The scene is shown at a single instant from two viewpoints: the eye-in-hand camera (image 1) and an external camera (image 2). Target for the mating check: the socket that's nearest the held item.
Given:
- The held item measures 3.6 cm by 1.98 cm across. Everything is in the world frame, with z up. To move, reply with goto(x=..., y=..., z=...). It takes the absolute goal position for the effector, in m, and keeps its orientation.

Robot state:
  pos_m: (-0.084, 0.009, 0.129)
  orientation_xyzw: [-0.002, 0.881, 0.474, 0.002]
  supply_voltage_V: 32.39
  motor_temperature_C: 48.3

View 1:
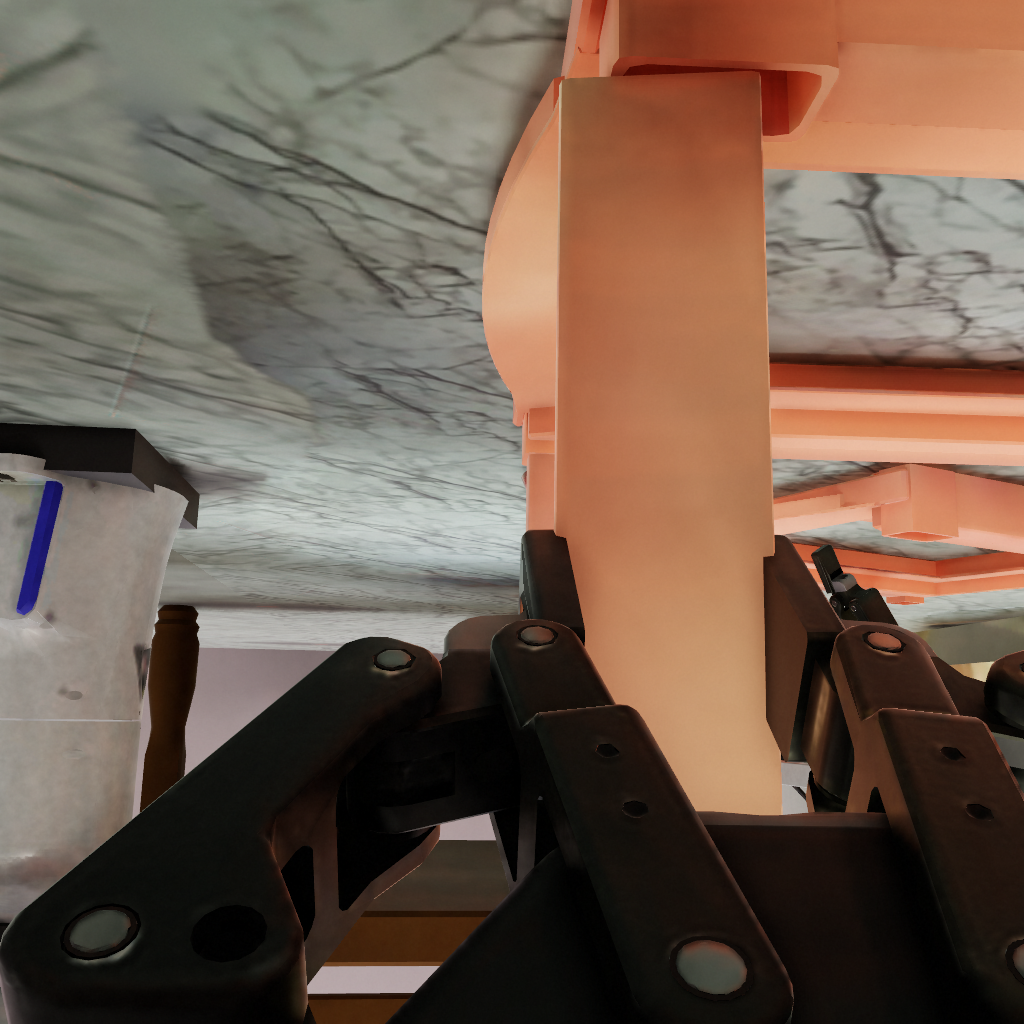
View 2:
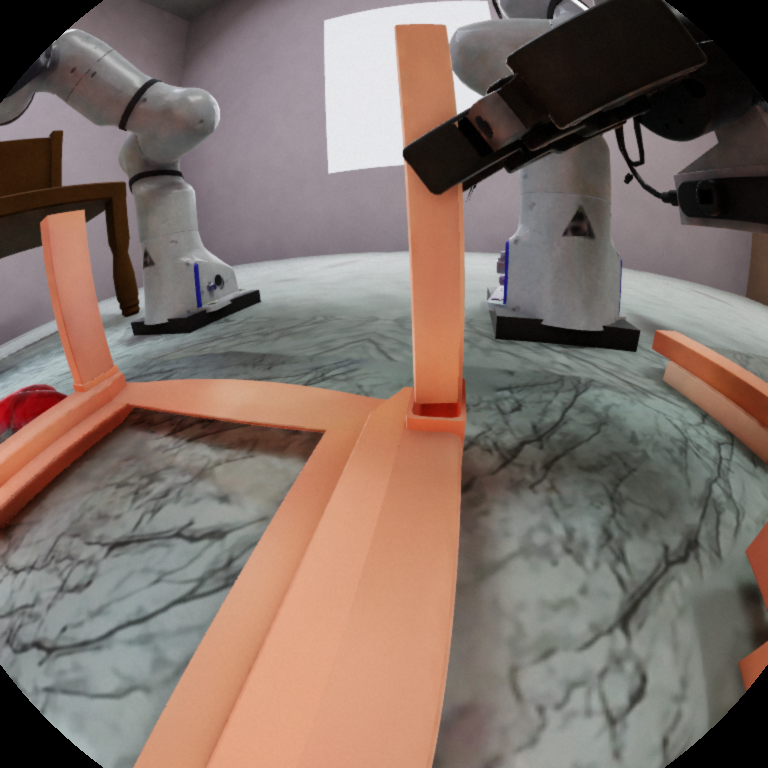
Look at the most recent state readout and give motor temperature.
48.3 C

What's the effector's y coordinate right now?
0.009

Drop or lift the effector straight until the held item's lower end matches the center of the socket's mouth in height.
goto(x=-0.084, y=0.009, z=0.129)
